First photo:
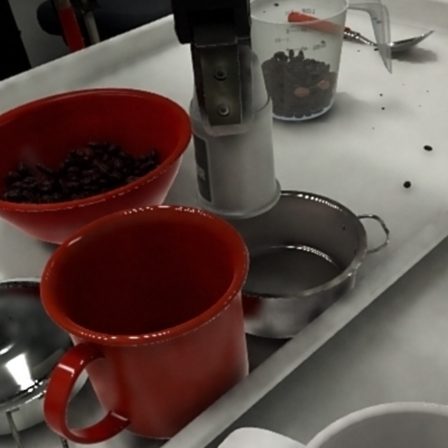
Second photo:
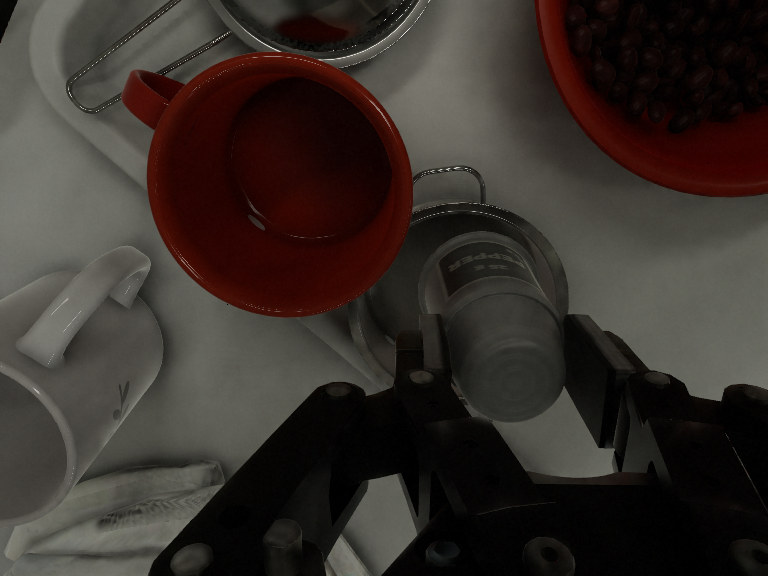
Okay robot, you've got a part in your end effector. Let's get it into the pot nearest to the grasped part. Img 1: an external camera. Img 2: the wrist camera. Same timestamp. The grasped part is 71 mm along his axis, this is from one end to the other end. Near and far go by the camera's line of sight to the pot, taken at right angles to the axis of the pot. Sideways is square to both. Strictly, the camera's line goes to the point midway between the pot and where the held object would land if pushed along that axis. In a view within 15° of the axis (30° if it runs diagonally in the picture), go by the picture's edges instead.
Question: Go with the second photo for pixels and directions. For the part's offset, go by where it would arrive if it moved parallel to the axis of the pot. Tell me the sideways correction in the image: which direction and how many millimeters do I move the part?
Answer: Left, 10.7 mm
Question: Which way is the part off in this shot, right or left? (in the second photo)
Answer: It's off to the right.
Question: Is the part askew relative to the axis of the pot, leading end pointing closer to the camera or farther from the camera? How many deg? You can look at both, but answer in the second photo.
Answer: 0.2° closer
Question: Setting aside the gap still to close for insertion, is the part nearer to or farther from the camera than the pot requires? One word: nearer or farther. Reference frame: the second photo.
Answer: nearer
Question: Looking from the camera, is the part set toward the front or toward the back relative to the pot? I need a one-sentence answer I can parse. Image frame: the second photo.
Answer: It is set toward the front.
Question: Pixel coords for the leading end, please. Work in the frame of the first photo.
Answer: [237, 194]
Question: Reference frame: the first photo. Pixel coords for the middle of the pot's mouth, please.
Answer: [278, 238]
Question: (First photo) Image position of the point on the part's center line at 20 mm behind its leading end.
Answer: [234, 160]
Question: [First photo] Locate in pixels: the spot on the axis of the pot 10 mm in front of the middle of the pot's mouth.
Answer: [278, 224]
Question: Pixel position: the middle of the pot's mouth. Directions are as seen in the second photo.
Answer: [458, 311]
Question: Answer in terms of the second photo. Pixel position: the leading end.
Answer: [477, 288]
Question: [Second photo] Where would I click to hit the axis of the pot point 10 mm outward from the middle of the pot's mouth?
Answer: [460, 320]
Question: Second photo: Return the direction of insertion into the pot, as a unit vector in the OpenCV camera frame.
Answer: [0.01, -0.35, 0.94]
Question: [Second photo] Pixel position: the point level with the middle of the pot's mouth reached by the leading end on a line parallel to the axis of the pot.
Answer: [468, 265]
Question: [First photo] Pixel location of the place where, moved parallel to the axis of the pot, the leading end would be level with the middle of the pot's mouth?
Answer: [241, 237]
